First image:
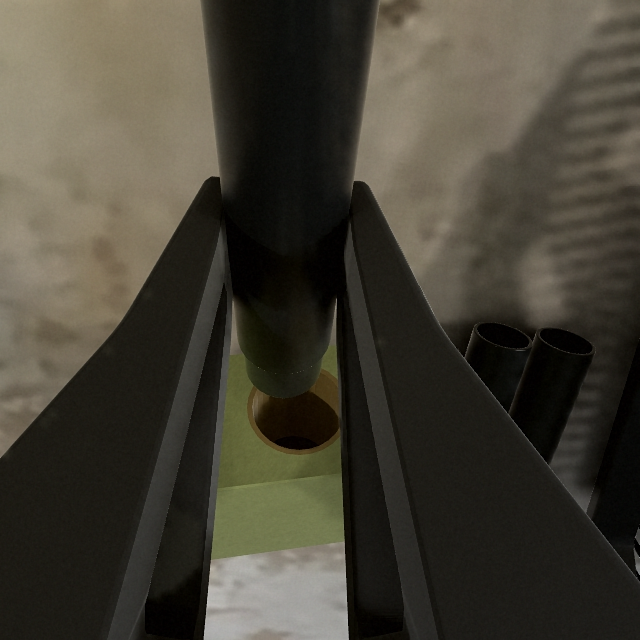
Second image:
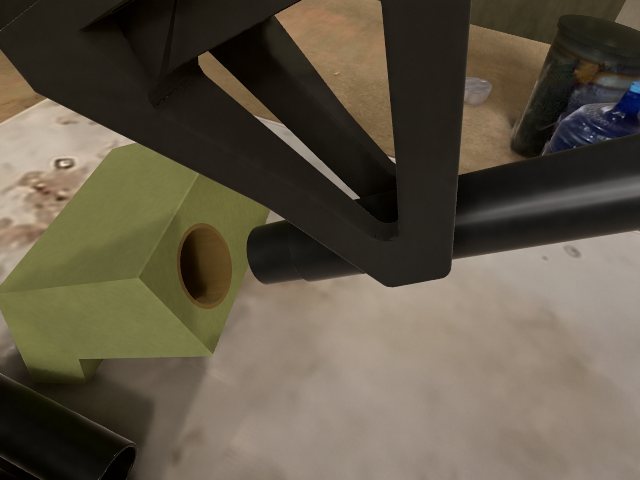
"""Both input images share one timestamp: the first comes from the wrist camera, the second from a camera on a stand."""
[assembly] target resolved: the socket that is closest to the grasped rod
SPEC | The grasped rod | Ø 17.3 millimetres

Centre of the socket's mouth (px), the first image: (298, 406)
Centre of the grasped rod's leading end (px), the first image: (283, 363)
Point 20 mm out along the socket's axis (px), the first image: (302, 358)
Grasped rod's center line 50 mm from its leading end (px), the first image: (286, 192)
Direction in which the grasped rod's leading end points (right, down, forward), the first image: [-0.06, 0.52, 0.85]
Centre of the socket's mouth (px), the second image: (206, 265)
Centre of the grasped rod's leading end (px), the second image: (263, 255)
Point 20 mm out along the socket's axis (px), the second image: (272, 258)
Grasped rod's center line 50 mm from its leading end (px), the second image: (459, 216)
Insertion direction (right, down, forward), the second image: [-0.90, 0.12, 0.41]
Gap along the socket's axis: 15.4 mm
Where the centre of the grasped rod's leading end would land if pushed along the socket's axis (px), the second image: (215, 261)
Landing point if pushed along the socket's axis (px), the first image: (282, 400)

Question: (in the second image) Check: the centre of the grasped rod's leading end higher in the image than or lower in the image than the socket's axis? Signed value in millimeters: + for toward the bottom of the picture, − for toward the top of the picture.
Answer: -0.9

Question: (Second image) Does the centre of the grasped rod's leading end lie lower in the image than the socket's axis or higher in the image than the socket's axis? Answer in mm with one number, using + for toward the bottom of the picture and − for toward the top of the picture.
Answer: -0.9

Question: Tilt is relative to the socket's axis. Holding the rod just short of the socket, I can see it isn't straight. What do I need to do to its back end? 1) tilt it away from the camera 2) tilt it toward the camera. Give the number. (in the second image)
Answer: 1

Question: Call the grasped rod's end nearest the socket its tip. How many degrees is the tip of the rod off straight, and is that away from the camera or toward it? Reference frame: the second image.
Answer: 2°, away from the camera

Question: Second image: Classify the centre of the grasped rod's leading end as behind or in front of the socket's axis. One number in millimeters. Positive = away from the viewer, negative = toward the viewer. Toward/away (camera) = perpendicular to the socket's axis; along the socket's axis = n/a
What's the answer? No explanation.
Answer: 3.8

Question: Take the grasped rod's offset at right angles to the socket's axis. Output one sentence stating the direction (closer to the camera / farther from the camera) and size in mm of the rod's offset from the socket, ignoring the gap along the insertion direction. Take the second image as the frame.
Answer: The rod is 3.8 mm farther from the camera.

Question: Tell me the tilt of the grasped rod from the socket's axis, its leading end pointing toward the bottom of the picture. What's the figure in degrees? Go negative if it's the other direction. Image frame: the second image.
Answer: 4

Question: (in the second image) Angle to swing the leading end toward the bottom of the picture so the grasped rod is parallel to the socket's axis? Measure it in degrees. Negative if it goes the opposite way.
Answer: -4

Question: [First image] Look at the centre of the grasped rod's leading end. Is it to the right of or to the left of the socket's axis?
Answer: Left

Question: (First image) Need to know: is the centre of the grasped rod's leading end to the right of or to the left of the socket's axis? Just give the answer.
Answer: Left

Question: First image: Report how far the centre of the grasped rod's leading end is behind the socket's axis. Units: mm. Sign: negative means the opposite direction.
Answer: 1.5

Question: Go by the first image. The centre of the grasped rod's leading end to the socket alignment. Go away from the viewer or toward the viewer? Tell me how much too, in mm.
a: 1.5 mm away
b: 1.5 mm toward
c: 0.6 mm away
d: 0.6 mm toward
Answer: b

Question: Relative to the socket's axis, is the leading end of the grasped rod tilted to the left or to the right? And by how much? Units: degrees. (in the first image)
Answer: 0°
